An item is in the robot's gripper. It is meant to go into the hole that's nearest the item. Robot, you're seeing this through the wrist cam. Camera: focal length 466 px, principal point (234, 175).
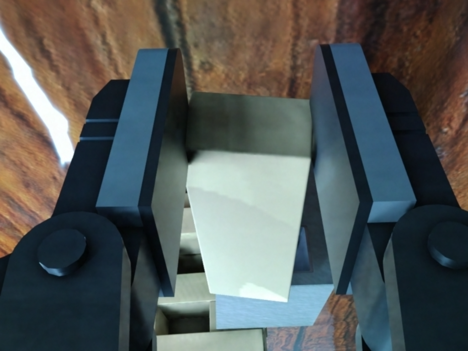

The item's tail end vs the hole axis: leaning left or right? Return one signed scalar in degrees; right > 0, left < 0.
-4
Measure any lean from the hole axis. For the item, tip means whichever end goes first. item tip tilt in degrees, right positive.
4
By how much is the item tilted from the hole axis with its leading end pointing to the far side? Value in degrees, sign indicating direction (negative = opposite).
0
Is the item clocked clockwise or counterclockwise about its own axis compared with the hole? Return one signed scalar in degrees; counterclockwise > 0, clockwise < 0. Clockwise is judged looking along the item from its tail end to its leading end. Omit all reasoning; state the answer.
-10
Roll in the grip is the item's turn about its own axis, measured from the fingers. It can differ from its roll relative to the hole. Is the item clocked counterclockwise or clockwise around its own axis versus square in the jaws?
clockwise
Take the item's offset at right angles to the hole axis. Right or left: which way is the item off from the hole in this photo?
It's off to the left.
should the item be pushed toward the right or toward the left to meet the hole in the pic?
toward the right
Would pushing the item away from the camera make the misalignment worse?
No
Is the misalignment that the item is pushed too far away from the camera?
No
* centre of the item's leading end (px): (251, 275)
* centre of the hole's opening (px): (269, 249)
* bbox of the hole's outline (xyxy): [231, 226, 310, 273]
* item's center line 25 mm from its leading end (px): (250, 240)
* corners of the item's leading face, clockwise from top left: (216, 250), (291, 258), (288, 302), (209, 293)
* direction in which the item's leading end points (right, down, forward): [0.04, 0.57, 0.82]
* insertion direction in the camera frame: [-0.02, 0.55, 0.83]
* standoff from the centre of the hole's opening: 11 mm
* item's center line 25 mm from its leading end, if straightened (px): (256, 241)
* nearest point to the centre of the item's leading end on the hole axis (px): (272, 235)
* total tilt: 4 degrees
